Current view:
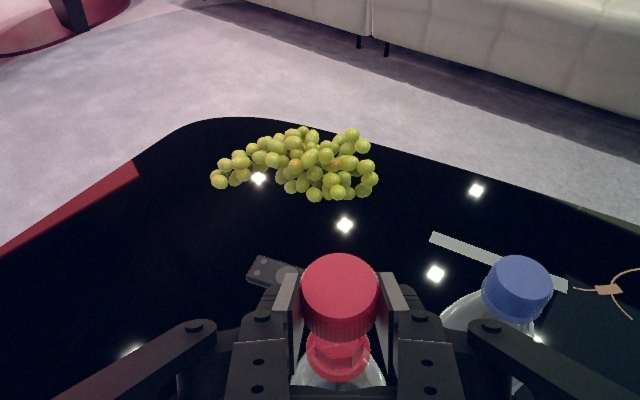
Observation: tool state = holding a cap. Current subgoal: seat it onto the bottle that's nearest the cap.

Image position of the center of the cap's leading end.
[339, 305]
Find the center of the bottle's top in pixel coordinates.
[338, 333]
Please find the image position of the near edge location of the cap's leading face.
[338, 343]
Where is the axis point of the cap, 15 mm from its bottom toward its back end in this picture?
[339, 284]
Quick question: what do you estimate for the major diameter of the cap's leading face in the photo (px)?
77 px
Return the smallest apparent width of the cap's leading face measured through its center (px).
70 px
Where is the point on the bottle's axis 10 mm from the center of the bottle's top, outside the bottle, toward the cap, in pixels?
[338, 322]
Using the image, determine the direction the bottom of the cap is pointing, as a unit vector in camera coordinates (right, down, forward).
[0.04, 0.69, 0.72]
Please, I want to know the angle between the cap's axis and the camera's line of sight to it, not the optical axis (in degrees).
28.3°
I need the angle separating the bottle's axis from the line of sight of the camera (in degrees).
25.3°
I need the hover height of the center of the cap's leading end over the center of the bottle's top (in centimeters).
3.4 cm
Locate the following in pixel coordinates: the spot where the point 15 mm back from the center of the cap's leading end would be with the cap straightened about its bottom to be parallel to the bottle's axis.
[339, 284]
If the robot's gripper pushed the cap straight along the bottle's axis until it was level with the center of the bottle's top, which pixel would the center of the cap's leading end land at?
[338, 342]
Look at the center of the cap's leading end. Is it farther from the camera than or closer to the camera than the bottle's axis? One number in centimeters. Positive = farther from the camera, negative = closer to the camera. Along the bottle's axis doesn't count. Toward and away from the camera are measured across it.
-0.5
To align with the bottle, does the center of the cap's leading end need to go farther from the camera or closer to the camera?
Farther
